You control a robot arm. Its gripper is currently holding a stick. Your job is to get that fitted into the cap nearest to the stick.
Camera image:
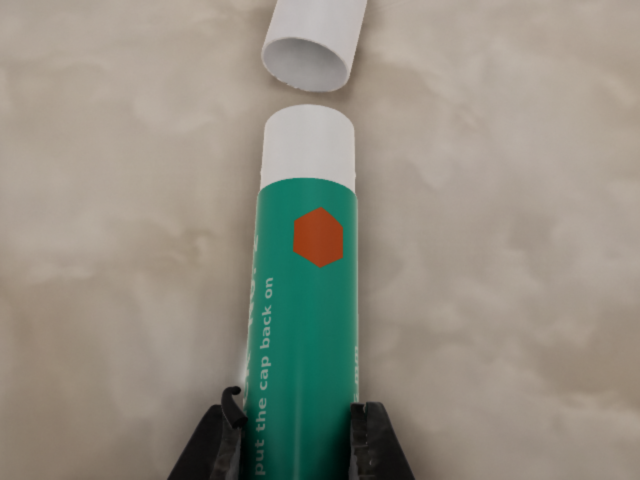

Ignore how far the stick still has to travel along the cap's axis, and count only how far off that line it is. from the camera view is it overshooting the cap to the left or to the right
to the right
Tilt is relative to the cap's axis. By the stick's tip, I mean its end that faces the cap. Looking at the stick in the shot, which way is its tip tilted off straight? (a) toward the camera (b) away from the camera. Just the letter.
b
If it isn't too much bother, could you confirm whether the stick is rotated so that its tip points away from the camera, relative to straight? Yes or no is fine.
Yes
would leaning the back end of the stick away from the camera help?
yes
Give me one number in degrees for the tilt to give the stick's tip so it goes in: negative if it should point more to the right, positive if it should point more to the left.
-11°
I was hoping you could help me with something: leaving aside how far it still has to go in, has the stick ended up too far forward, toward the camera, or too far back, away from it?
forward
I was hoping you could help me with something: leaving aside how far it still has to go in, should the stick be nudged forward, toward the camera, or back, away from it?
back
